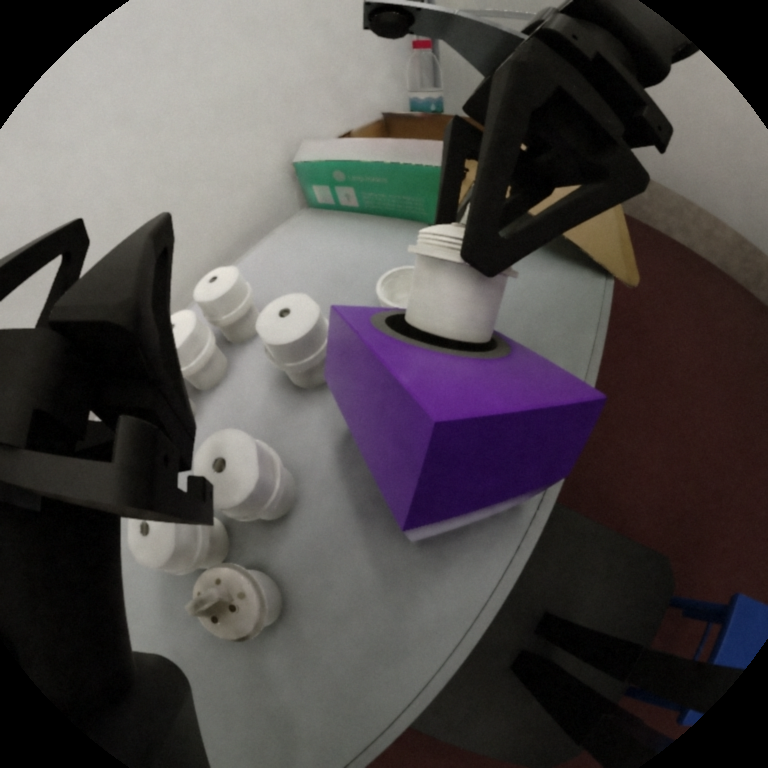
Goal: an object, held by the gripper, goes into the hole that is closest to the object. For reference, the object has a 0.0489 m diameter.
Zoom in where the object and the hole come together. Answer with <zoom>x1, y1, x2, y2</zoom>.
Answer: <zoom>350, 180, 590, 420</zoom>
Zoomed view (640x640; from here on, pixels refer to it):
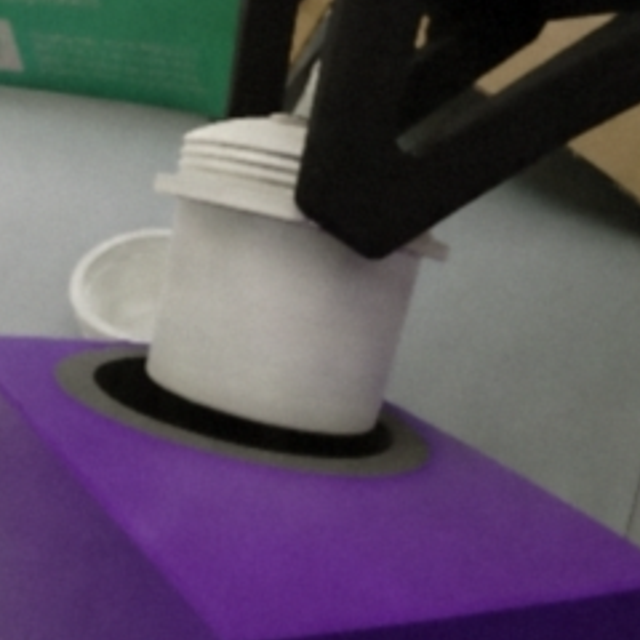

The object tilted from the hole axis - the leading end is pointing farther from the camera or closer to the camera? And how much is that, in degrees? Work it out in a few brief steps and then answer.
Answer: If it were straight, the object would be seen about 76° from end-on
It's seen about 78° from end-on
Its rear end leans 78 - 76 = 2° farther from the camera, so its leading end points closer to the camera
So: closer, 2°

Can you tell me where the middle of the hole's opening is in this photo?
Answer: (245, 399)

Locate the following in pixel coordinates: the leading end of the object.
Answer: (261, 395)

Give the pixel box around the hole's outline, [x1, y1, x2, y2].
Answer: [93, 356, 393, 458]

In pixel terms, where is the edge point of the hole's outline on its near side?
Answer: (233, 443)

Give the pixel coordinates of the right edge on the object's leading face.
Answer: (373, 425)

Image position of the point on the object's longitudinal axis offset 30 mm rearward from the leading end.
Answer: (300, 223)

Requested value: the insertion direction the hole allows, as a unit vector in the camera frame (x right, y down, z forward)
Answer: [-0.15, 0.89, 0.44]

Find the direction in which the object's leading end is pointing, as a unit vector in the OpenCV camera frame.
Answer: [-0.17, 0.89, 0.41]

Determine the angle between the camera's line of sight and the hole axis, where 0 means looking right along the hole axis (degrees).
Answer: 76°

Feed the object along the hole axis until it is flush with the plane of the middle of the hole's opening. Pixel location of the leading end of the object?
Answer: (259, 402)
